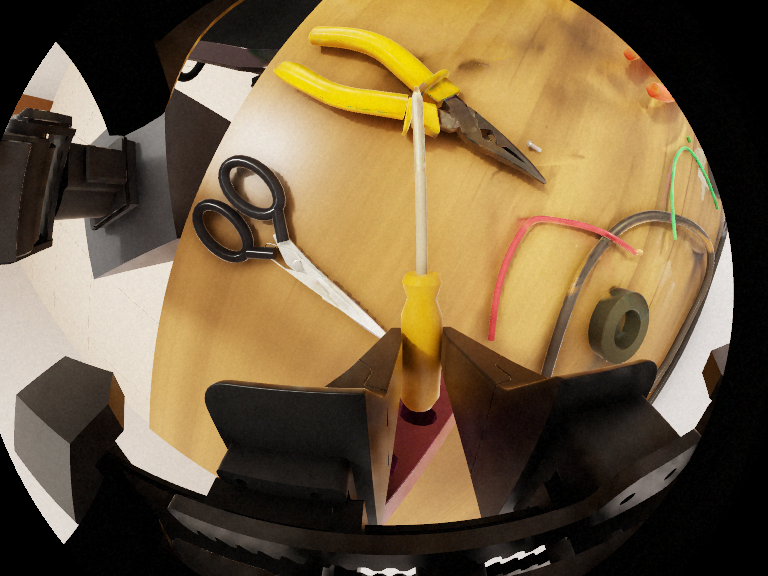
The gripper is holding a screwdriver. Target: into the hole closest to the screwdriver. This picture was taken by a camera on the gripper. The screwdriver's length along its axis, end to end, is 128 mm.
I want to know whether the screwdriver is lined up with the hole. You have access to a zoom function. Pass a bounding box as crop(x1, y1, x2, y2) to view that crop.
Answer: crop(310, 230, 510, 430)
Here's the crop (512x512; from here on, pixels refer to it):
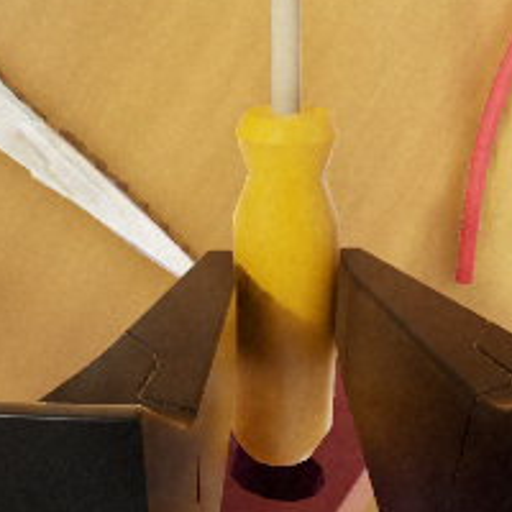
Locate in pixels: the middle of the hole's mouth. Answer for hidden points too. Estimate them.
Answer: (275,469)
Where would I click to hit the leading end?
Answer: (279,449)
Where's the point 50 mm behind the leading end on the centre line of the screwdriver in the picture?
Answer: (286,166)
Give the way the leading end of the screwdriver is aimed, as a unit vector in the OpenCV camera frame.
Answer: [0.03, 0.97, 0.24]
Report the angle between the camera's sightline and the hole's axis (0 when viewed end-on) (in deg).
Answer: 54.8 deg
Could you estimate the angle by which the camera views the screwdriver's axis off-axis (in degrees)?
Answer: 52.3 deg
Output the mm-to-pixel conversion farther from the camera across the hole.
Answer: 3.0
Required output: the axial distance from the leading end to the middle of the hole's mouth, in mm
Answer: 10 mm
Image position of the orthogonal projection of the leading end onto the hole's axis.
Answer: (288,425)
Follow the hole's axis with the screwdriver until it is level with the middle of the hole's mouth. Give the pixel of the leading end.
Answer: (266,494)
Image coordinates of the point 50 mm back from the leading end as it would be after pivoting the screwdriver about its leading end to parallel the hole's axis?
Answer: (351,168)
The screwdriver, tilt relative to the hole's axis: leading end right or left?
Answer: Right
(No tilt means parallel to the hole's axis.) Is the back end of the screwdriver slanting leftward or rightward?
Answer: It slants leftward.
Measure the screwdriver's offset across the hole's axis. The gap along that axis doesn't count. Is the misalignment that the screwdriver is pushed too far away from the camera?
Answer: No
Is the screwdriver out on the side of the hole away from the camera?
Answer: No
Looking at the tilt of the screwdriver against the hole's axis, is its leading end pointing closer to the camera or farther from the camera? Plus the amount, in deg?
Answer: Farther, 5.0 deg
